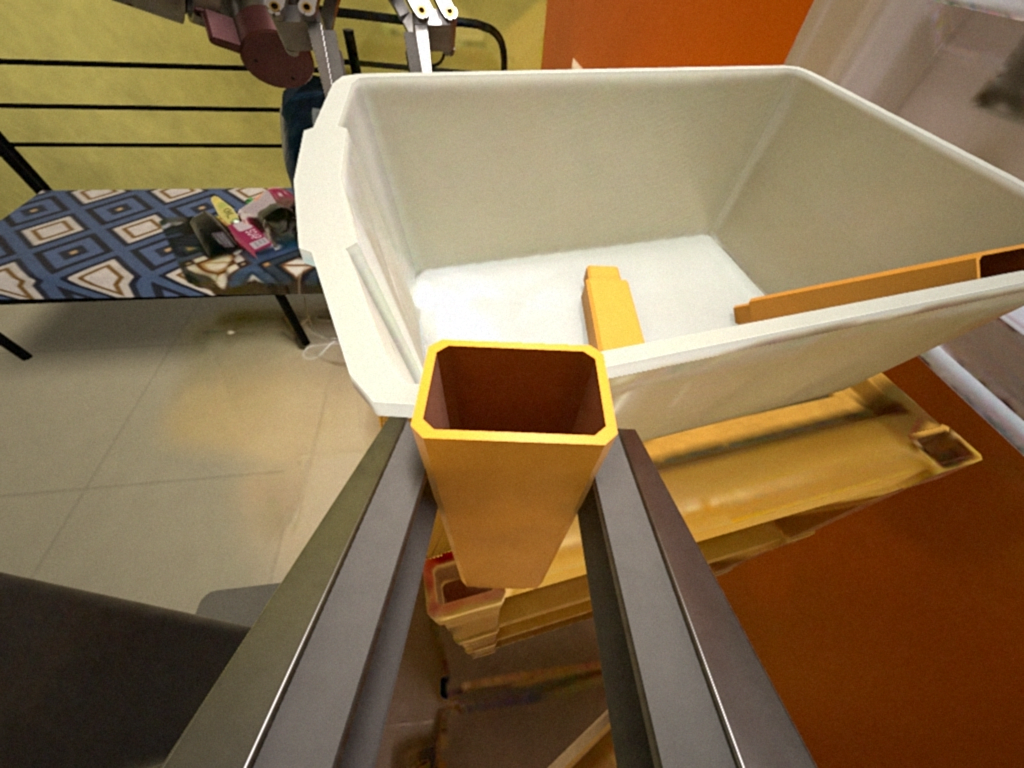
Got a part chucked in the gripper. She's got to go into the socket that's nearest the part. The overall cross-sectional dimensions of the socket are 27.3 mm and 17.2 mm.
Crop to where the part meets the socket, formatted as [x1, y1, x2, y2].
[390, 410, 630, 650]
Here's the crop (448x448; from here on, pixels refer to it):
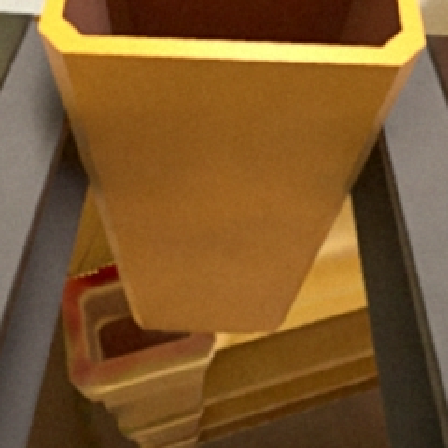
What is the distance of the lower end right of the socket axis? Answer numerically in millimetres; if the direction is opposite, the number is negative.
18.0
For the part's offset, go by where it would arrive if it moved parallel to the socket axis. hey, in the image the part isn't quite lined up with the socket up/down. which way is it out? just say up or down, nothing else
up
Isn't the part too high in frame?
Yes
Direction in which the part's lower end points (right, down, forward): [-0.04, 0.62, 0.78]
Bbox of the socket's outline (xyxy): [78, 263, 197, 366]
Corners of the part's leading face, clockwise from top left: x=160, y=262, x=259, y=265, x=260, y=334, x=154, y=331
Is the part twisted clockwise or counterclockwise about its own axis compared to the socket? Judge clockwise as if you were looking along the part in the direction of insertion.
Clockwise
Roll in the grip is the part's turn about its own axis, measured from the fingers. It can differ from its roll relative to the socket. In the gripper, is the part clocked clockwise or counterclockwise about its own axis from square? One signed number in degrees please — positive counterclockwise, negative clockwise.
1
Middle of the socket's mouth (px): x=136, y=313
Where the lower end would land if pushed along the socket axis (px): x=208, y=299
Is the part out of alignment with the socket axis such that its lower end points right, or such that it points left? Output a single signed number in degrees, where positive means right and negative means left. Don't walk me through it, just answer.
1
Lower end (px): x=208, y=297
